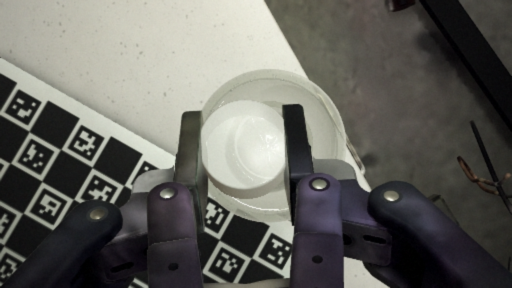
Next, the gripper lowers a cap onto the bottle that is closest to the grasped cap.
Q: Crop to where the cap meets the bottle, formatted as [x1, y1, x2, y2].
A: [120, 30, 320, 230]
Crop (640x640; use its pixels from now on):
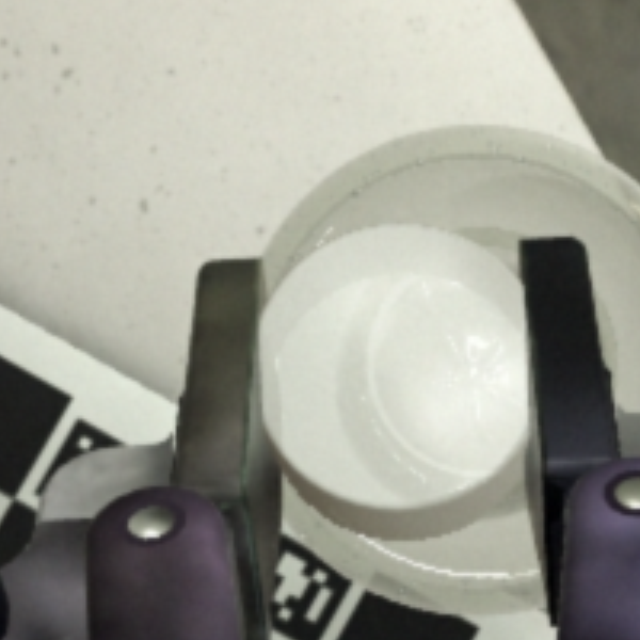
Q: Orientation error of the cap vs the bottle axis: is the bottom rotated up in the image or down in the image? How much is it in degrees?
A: Down, 14°
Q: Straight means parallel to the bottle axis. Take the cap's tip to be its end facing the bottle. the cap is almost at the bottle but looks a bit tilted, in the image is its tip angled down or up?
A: its tip is angled down.
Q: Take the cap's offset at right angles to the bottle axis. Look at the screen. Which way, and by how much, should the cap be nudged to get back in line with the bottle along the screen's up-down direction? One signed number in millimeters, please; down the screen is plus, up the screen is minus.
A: -4.7 mm
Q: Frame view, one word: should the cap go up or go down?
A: up
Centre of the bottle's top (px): (480, 364)
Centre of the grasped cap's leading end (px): (404, 404)
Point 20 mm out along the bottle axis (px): (482, 361)
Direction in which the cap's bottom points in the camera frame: [0.02, 0.26, 0.97]
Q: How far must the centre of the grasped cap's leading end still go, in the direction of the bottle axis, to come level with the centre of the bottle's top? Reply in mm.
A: Hard to tell from nearly end-on: roughly 15 to 39 mm. A look from the side would help.
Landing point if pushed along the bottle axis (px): (410, 403)
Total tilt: 14°
